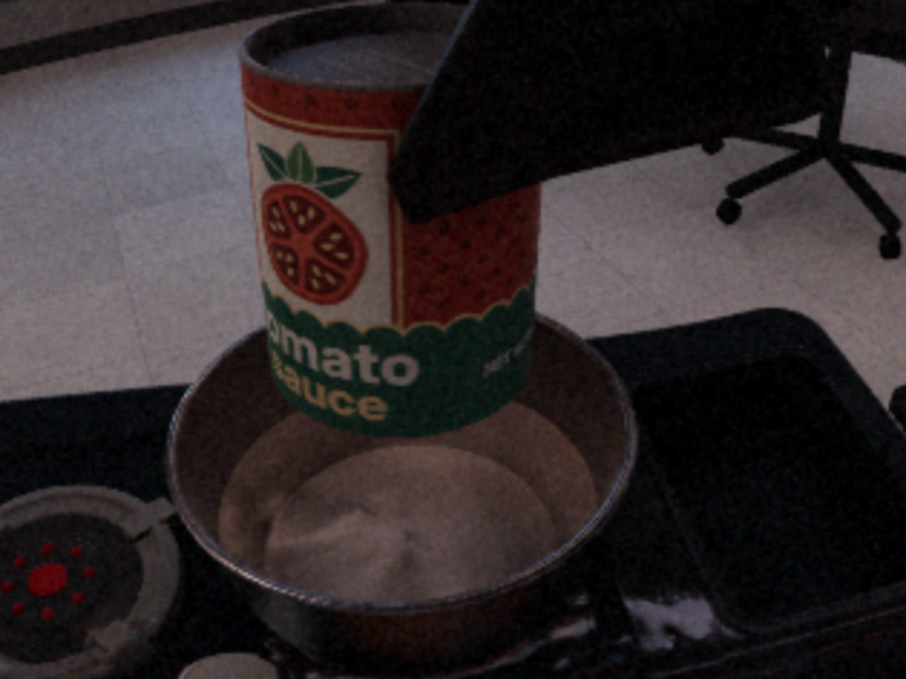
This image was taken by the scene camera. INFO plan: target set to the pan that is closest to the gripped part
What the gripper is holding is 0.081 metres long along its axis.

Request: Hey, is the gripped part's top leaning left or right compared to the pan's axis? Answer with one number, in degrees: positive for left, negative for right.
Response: -3
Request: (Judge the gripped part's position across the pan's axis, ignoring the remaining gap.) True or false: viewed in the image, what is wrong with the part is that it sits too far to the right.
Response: True
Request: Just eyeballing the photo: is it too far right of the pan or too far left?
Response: It's too far right.
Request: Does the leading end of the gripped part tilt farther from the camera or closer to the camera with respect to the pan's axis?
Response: Closer
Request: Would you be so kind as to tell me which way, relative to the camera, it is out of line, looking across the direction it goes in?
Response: Away from the camera
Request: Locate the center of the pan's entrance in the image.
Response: (397, 420)
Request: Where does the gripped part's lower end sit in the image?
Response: (400, 356)
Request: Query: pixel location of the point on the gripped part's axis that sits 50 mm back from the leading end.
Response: (396, 172)
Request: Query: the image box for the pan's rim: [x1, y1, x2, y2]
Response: [176, 295, 626, 600]
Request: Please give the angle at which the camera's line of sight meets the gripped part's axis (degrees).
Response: 55°
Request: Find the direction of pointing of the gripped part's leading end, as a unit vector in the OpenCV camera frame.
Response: [0.01, 0.86, 0.51]
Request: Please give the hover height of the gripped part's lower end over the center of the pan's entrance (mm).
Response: 12.3 mm
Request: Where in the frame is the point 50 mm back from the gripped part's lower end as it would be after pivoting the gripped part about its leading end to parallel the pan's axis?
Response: (386, 176)
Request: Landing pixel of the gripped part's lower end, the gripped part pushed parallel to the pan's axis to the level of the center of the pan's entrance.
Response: (403, 393)
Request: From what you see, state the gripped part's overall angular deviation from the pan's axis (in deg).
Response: 3°
